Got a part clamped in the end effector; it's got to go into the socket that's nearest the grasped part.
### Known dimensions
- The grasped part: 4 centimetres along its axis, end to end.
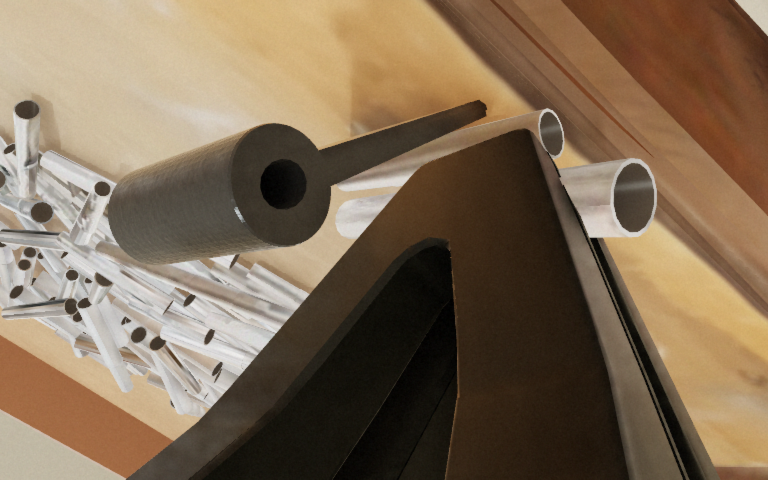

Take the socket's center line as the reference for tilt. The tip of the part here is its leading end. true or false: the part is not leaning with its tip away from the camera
false
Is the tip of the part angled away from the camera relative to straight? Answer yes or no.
yes
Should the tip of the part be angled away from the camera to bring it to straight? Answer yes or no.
no
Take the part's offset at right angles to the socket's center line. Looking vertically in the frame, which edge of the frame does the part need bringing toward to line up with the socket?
The top edge
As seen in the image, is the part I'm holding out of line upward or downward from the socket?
downward
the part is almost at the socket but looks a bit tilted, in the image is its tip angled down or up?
its tip is angled up.
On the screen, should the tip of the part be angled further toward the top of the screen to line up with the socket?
No
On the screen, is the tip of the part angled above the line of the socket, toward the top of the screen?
Yes
